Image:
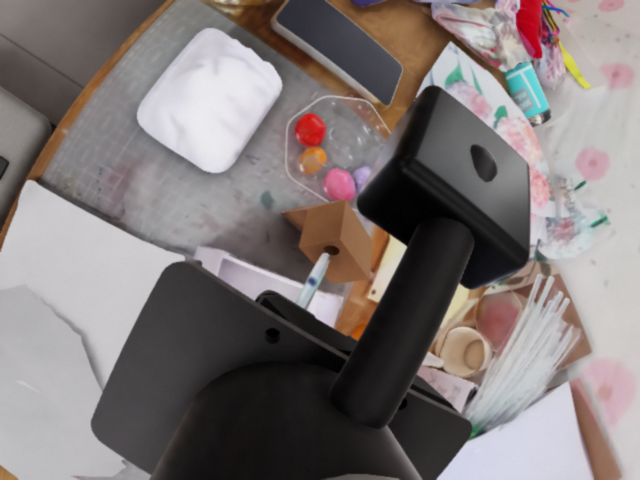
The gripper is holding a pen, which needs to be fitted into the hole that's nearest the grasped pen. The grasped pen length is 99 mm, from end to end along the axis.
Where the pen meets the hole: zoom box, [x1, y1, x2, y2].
[270, 220, 370, 320]
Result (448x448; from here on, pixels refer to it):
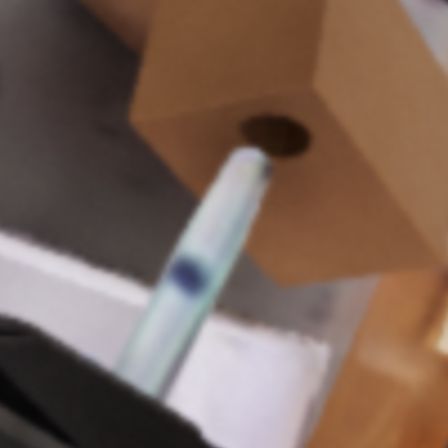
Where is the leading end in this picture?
[255, 156]
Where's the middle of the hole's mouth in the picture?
[274, 136]
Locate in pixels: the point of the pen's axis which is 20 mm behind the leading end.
[204, 257]
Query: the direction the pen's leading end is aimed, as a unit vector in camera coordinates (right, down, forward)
[0.38, -0.69, 0.61]
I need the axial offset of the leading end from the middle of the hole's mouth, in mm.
2
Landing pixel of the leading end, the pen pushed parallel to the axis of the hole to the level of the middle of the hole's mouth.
[257, 147]
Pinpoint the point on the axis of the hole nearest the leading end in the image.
[272, 146]
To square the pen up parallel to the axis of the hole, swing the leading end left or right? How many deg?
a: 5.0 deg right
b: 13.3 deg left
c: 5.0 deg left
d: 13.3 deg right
b
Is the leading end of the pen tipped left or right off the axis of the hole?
right
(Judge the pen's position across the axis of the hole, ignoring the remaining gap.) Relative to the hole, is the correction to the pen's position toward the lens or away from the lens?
Toward the lens
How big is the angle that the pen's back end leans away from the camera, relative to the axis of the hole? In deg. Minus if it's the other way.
-2.8
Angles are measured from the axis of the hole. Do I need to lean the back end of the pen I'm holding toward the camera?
No.
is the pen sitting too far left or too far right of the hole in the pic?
too far left
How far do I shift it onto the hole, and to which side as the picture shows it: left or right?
2 mm to the right
